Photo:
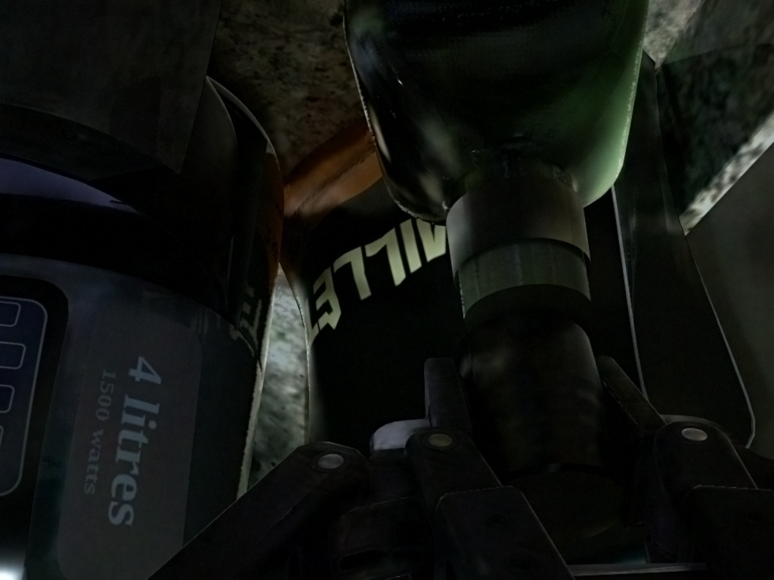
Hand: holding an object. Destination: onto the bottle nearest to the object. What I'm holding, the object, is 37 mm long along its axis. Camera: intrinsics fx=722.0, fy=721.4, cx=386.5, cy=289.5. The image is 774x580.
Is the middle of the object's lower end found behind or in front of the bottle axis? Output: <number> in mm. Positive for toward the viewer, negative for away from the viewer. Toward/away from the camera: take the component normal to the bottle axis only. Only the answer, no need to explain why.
-9.3
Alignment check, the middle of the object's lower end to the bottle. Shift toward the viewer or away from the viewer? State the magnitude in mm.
9.3 mm toward
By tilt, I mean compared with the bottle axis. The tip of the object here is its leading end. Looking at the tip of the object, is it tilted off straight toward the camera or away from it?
Away
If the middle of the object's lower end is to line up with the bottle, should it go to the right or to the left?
Right
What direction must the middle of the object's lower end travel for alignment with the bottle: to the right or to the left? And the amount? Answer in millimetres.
2.6 mm right
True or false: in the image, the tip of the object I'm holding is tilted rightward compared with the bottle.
False
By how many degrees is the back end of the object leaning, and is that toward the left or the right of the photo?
2.8°, toward the right.
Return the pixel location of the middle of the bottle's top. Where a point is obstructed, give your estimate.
[527, 316]
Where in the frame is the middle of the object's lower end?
[520, 358]
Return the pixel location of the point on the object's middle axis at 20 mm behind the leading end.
[535, 433]
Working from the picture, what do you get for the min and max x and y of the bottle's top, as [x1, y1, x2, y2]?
[464, 283, 591, 345]
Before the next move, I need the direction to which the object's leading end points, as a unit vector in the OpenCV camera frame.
[-0.01, -0.71, 0.71]
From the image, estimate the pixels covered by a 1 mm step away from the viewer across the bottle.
2.2
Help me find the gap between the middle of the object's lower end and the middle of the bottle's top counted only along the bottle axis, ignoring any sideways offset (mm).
5.4
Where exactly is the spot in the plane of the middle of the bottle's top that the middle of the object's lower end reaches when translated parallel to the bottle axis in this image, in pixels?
[518, 337]
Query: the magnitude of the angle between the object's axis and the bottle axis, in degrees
14.1
